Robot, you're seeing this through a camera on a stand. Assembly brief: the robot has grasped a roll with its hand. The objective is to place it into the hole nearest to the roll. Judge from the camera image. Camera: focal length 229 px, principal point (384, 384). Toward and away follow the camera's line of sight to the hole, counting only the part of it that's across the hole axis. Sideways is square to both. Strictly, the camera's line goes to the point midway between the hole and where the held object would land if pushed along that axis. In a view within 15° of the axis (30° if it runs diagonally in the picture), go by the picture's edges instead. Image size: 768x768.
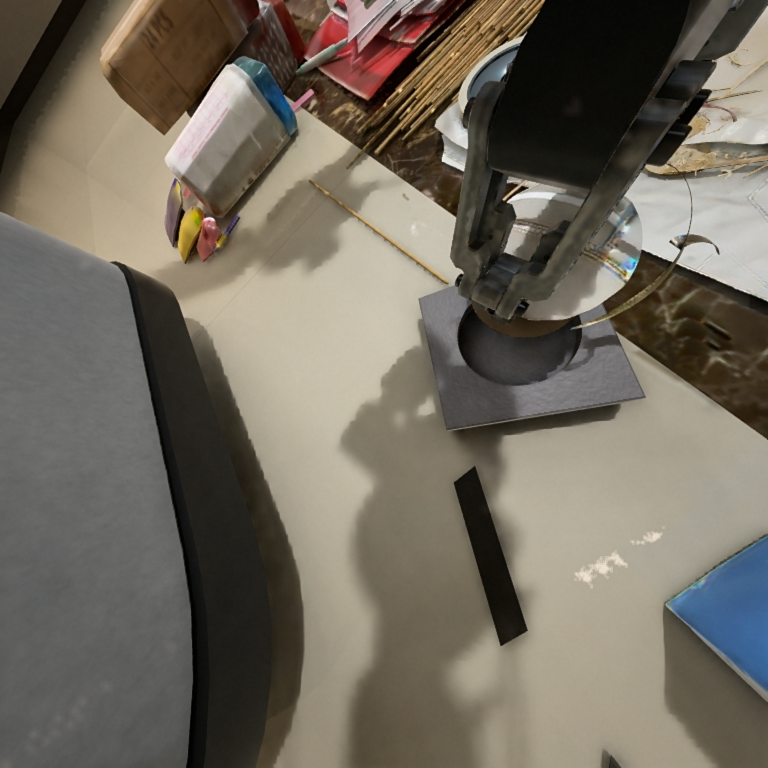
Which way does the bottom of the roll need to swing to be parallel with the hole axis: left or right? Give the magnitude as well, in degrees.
Right, 9°
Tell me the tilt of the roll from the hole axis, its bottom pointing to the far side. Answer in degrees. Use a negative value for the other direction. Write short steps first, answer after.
Bottom at (526, 284)
50 mm back along its center line: (558, 237)
If it were straight, that would be at (545, 227)
The difference has a component of 9.4 px to the near side
At about 1.85 px/mm, that's 9.4 / 1.85 = 5.1 mm
Its upper end leans asin(5.1 / 50) = 6° that way, so its bottom points to the far side
Answer: 6
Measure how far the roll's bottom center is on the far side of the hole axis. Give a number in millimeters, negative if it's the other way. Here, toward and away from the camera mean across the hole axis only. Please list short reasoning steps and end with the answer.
Bottom at (526, 284), hole at (514, 331)
Gap along the axis ≈ 8.3 mm
Pushed straight in, it lands at (524, 291)
Its miss has a component of 42.3 px to the far side
Scale that way ≈ 1.31 px/mm
Offset = 42.3 / 1.31 = 32.3 mm
Answer: 32.3
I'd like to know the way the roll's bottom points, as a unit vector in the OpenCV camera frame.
[0.27, 0.06, 0.96]
